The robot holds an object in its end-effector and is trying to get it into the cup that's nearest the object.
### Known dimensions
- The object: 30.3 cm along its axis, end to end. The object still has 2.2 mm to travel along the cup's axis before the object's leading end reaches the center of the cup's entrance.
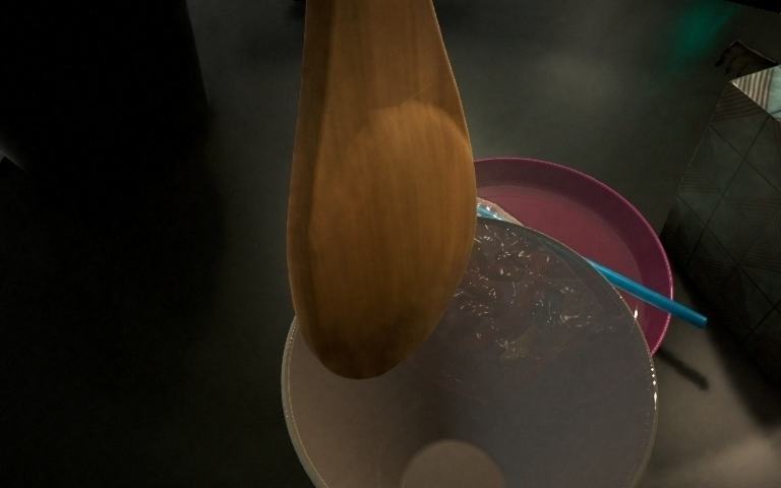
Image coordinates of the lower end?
(396, 356)
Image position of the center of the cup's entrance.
(461, 356)
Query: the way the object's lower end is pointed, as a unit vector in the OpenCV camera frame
[0.09, 0.75, 0.66]
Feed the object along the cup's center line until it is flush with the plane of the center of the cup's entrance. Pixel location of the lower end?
(396, 360)
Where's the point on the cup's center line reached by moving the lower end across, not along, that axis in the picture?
(461, 353)
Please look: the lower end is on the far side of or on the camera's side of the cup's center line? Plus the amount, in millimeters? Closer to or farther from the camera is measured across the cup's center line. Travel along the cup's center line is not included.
Camera's side, 0.1 mm
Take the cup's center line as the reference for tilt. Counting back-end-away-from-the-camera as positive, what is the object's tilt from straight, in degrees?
12 degrees
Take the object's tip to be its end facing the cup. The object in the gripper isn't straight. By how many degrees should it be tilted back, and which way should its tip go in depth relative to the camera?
12°, tip away from the camera
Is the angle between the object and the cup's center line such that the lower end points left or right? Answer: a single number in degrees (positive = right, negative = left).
1
